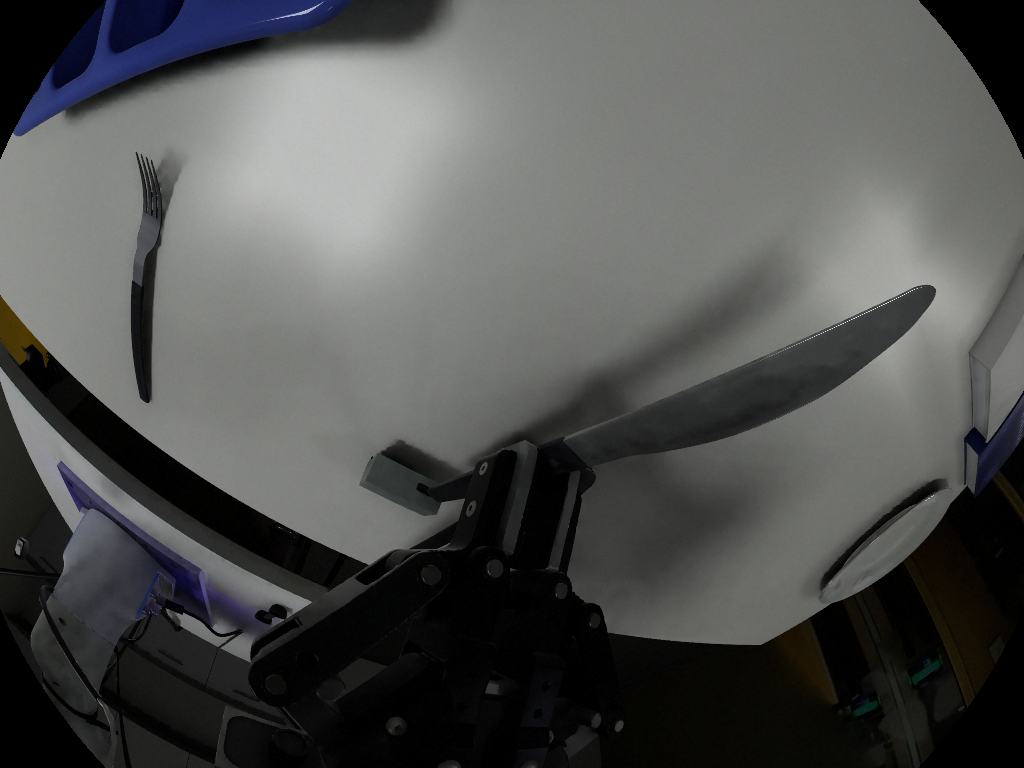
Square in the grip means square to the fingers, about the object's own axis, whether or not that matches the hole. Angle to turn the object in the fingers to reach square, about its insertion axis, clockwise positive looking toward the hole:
-16°
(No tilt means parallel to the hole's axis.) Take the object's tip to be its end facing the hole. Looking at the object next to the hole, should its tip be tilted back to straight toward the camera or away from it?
Its tip should be tilted back away from the camera.
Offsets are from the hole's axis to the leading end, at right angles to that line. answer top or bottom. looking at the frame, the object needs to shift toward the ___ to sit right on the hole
top
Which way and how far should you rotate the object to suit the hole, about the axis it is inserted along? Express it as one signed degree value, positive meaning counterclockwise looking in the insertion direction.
+15°
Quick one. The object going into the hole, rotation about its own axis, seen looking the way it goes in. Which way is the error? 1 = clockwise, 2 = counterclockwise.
1
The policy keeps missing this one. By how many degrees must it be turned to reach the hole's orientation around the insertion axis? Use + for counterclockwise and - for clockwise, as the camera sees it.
15°
